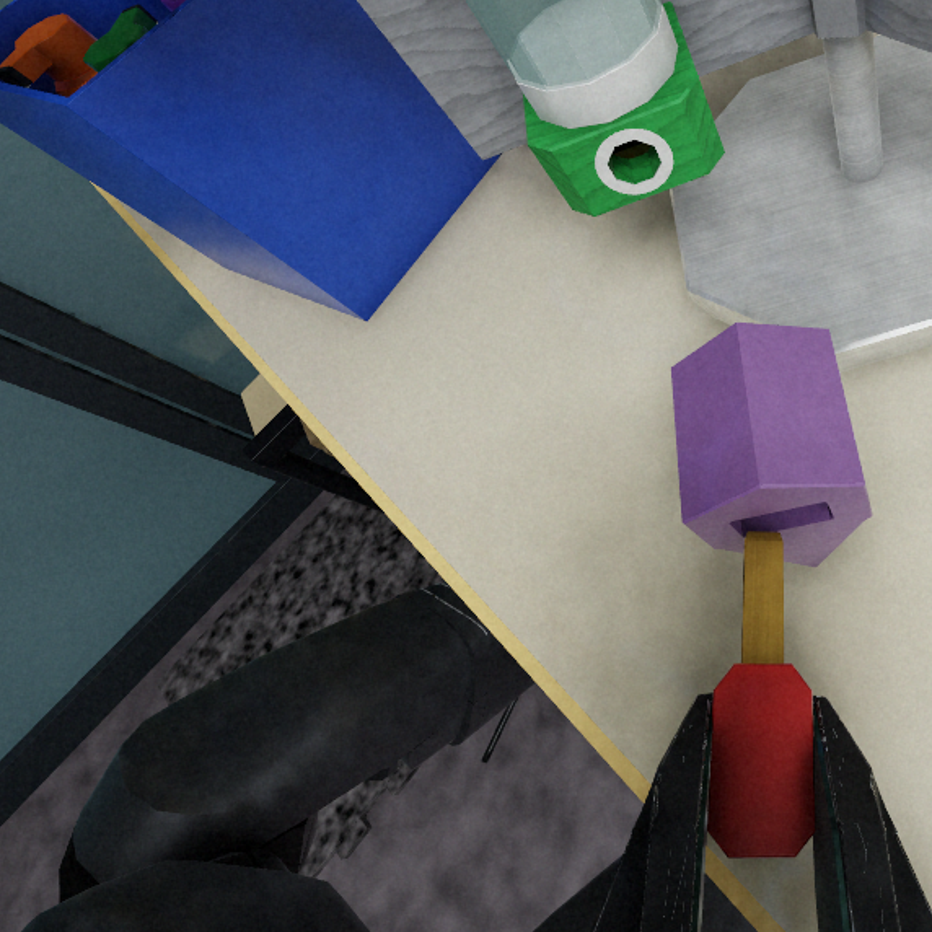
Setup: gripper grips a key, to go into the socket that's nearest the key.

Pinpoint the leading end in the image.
[763, 532]

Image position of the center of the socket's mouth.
[783, 520]

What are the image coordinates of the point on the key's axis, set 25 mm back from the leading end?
[762, 647]

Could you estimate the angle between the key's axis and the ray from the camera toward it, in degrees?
73

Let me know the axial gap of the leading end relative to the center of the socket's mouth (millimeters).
2.2

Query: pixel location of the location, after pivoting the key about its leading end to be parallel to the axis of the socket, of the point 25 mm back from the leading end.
[779, 646]

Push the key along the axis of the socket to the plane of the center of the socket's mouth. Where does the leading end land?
[762, 523]

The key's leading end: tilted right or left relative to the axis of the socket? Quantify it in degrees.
8 degrees right

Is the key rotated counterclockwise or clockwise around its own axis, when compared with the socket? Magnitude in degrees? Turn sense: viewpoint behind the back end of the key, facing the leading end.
16 degrees clockwise

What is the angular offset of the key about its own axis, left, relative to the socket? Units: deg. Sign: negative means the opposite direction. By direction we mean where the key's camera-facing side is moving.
-16

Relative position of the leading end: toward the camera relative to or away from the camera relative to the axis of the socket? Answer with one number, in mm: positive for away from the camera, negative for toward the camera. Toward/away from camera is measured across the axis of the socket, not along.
-0.6

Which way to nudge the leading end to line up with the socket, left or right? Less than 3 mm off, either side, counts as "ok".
Right
